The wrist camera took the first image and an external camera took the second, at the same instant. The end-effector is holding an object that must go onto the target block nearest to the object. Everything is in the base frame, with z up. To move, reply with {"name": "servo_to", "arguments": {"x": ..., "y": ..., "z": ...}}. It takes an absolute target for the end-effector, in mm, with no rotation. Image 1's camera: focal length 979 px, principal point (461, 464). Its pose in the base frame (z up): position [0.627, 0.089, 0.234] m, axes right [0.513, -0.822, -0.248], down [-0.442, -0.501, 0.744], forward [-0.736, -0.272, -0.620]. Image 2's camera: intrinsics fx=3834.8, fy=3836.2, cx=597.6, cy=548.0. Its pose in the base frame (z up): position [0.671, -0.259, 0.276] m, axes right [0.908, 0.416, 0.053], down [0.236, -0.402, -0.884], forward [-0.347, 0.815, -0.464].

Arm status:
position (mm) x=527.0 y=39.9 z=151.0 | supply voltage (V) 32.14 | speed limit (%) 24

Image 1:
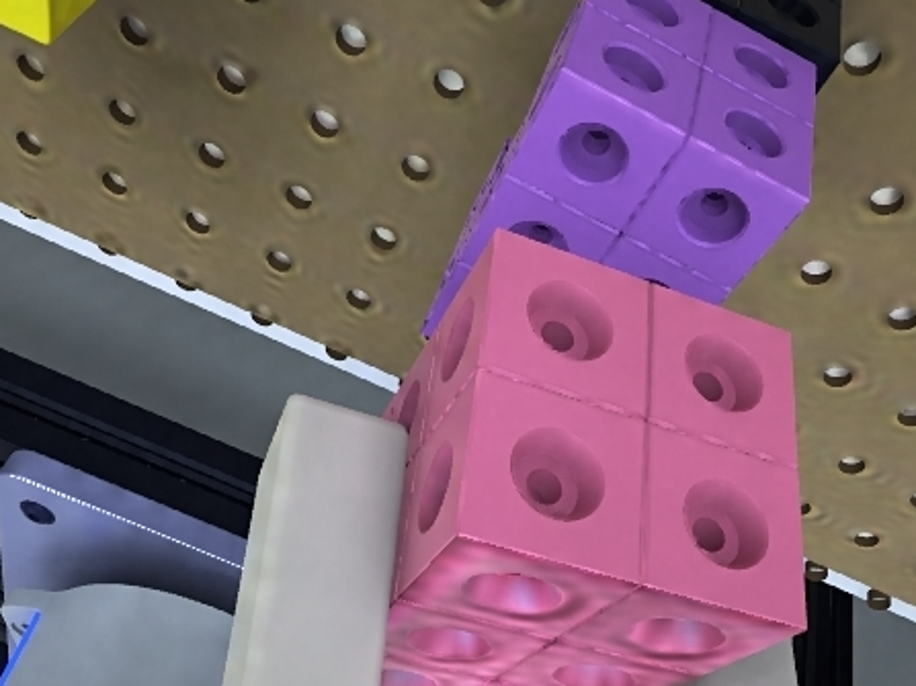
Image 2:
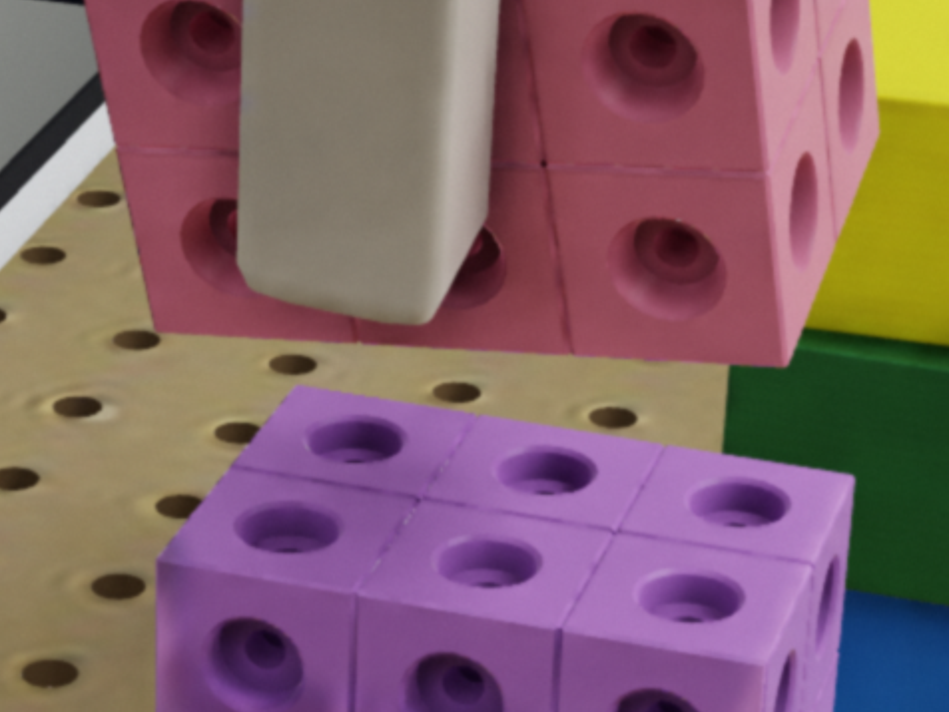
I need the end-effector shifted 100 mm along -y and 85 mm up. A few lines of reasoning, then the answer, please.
Now at x=527.0 y=39.9 z=151.0
Move by x=0.0 y=-100.0 z=85.0
x: 527.0 + 0.0 = 527.0
y: 39.9 - 100.0 = -60.1
z: 151.0 + 85.0 = 236.0
Answer: {"name": "servo_to", "arguments": {"x": 527.0, "y": -60.1, "z": 236.0}}
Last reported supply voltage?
32.14 V
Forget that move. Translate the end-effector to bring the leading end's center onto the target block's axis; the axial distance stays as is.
{"name": "servo_to", "arguments": {"x": 528.2, "y": 38.6, "z": 151.0}}
